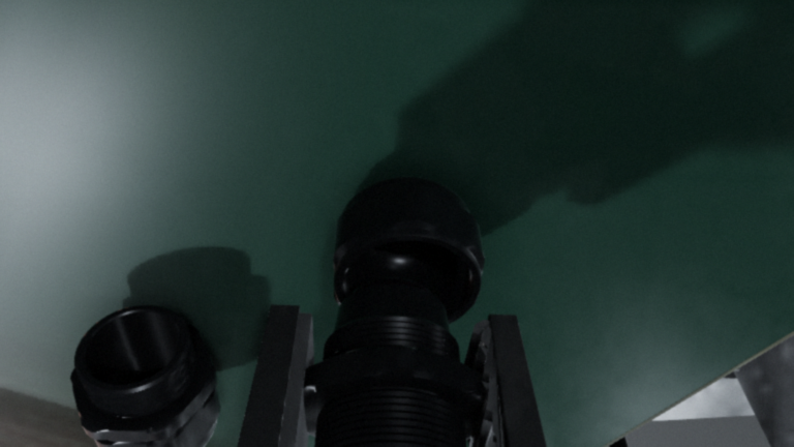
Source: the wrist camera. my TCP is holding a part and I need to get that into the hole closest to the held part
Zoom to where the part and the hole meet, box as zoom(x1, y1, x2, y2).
zoom(240, 127, 560, 447)
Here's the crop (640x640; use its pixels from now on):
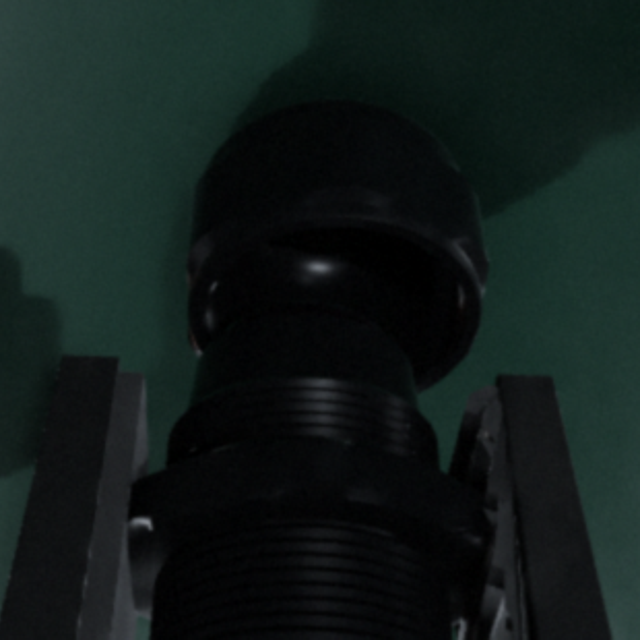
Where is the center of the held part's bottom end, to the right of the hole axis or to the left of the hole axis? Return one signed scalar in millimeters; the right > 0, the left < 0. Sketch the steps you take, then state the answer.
Leading end at (304, 347), hole at (335, 322)
Gap along the axis ≈ 2.7 mm
Pushed straight in, it lands at (303, 330)
Its miss has a component of 31.7 px to the left
Scale that way ≈ 7.73 px/mm
Offset = 31.7 / 7.73 = 4.1 mm
Answer: -4.1
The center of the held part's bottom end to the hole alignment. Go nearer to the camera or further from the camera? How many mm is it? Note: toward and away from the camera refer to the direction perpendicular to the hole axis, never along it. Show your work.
Leading end at (304, 347), hole at (335, 322)
Gap along the axis ≈ 2.7 mm
Pushed straight in, it lands at (303, 330)
Its miss has a component of 7.6 px further from the camera
Scale that way ≈ 5.2 px/mm
Offset = 7.6 / 5.2 = 1.5 mm
Answer: nearer, 1.5 mm
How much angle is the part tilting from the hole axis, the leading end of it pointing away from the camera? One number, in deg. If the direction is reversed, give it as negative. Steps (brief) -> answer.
If it were straight, the part would be seen about 49° from end-on
It's seen about 56° from end-on
Its tail end leans 56 - 49 = 7° further from the camera, so its leading end points nearer to the camera
Answer: -7
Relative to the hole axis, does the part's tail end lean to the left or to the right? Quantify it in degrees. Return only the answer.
left, 1°
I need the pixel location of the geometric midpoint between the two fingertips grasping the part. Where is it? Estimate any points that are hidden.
(302, 447)
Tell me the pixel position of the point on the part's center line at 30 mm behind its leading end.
(301, 570)
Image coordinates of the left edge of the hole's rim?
(206, 325)
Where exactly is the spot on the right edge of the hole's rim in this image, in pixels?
(464, 319)
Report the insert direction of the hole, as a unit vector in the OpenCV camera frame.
[-0.01, -0.67, 0.74]
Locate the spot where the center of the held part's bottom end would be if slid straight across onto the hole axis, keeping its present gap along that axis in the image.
(336, 338)
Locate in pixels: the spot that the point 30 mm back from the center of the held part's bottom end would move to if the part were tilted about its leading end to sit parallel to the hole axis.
(306, 555)
